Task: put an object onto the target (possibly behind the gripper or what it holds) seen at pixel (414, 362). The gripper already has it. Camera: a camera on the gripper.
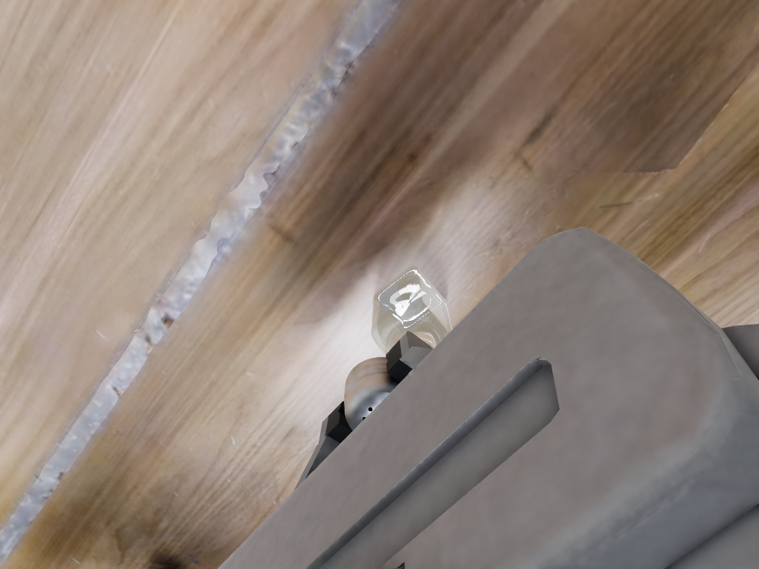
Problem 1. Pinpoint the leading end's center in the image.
[380, 387]
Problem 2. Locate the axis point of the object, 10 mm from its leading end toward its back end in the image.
[381, 401]
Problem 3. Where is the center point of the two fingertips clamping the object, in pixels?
[377, 383]
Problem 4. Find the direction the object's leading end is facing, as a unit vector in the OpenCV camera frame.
[-0.02, -0.36, 0.93]
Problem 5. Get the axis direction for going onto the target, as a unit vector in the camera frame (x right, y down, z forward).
[0.04, -0.31, 0.95]
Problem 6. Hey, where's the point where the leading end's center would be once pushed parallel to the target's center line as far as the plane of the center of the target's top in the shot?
[382, 362]
